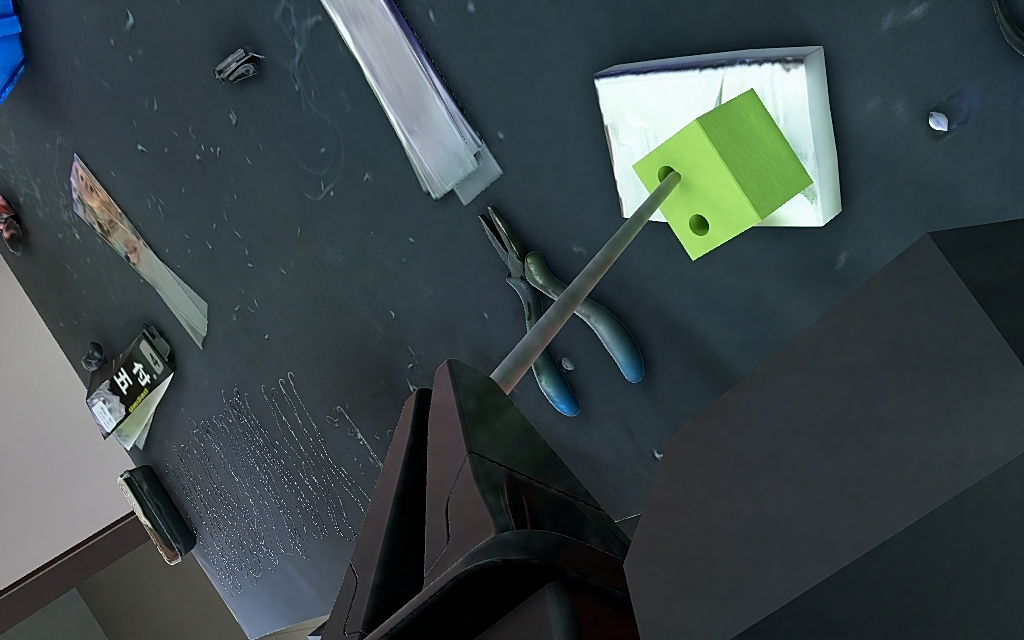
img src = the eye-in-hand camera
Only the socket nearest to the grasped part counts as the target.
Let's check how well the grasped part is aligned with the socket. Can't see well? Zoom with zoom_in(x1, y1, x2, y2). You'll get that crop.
zoom_in(590, 110, 710, 230)
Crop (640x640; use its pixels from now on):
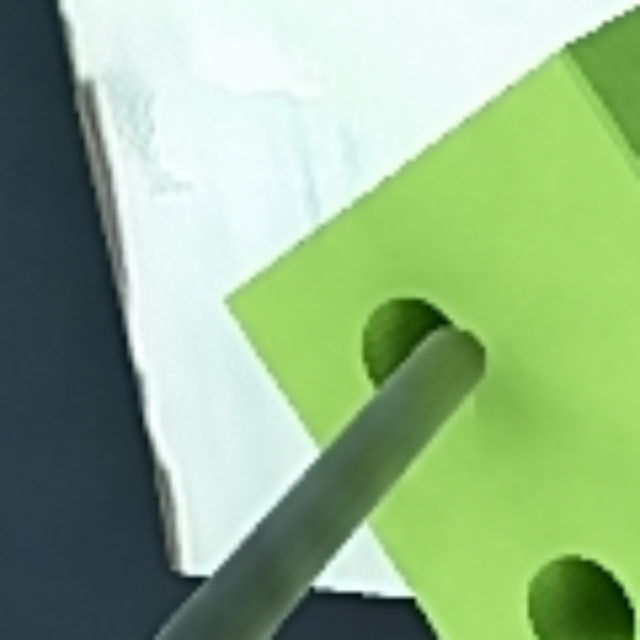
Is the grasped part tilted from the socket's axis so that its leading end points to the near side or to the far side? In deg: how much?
23° to the far side
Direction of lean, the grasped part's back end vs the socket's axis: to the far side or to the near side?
Near side
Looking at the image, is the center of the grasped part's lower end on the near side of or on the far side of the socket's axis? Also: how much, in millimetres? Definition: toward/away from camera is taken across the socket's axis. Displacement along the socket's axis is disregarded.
5.1 mm to the near side
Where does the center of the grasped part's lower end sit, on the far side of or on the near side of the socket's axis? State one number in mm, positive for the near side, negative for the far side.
5.1
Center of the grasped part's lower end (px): [452, 360]
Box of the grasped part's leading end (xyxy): [417, 326, 487, 395]
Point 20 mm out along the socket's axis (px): [261, 449]
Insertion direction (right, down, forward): [0.64, -0.42, 0.65]
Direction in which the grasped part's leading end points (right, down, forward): [0.32, -0.33, 0.89]
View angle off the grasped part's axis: 15°
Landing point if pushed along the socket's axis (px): [475, 347]
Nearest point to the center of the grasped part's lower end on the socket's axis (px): [392, 371]
